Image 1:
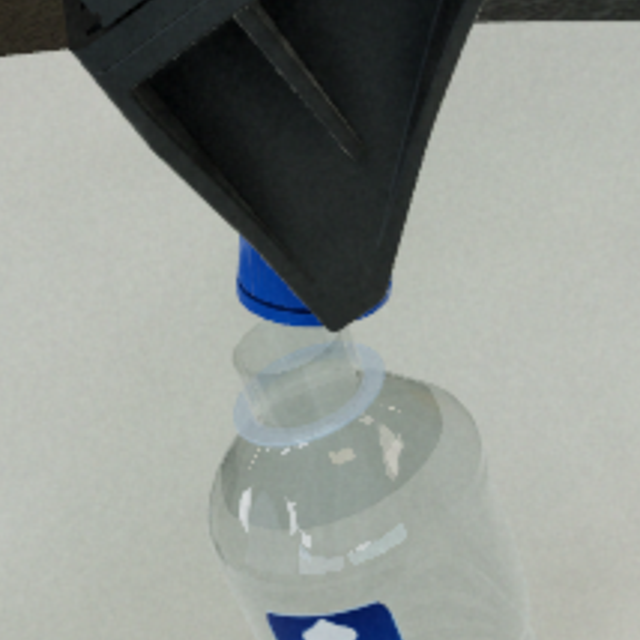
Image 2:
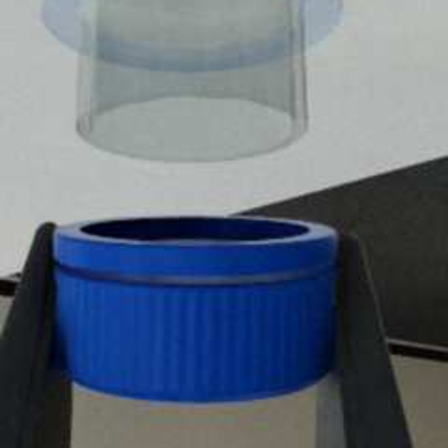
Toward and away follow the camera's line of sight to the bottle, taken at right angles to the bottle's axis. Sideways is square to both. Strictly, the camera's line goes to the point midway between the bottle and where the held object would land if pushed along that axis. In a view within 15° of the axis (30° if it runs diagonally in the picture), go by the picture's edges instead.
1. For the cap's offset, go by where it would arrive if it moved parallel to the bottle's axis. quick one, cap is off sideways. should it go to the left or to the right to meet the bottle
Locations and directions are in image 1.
to the left

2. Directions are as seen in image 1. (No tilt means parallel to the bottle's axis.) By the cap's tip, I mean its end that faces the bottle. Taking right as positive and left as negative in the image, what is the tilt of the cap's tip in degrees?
-19°
